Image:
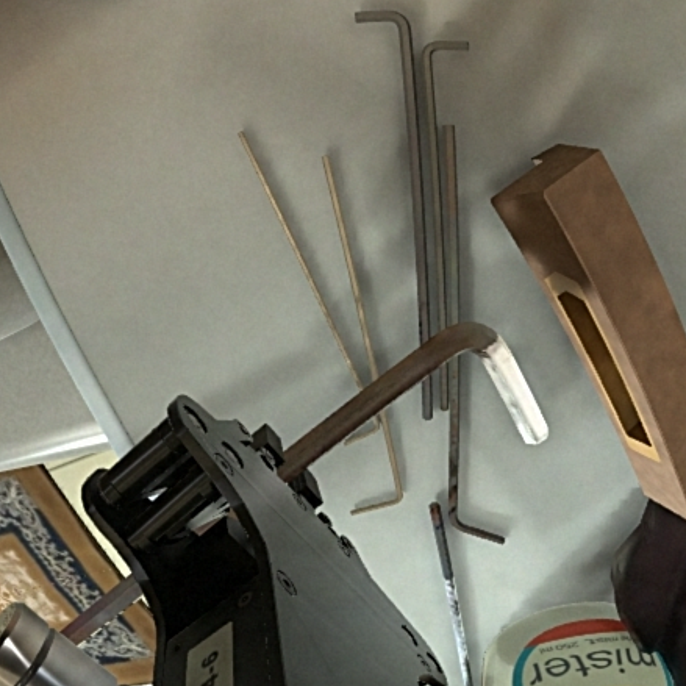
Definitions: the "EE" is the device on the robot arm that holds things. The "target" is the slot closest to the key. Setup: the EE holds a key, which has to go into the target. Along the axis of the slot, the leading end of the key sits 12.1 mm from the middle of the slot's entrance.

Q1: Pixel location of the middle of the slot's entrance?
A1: [607, 371]

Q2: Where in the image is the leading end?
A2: [519, 367]

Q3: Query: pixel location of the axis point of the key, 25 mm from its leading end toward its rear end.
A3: [455, 416]

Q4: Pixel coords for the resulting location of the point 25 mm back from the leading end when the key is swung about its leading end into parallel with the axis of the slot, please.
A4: [459, 419]

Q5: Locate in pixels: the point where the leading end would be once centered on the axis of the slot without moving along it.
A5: [577, 399]

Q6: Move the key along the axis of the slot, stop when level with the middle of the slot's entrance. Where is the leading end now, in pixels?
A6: [547, 344]

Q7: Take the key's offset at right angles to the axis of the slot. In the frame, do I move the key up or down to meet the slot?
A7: down

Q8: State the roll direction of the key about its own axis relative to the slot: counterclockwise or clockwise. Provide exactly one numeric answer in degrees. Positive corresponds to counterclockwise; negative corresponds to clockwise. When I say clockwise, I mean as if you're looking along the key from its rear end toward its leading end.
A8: -1.5

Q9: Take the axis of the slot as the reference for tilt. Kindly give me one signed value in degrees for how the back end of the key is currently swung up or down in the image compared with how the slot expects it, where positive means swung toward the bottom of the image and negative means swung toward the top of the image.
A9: -3.4°

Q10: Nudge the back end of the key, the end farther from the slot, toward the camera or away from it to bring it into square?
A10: Toward the camera

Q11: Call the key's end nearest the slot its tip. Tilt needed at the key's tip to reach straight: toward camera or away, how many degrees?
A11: Away, 5.9°

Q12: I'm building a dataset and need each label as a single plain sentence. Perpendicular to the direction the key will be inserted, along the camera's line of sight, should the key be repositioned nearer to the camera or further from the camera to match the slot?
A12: It should be repositioned nearer to the camera.

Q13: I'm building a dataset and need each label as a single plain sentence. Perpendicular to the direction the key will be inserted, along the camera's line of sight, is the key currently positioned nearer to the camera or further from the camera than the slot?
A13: It is positioned further from the camera.
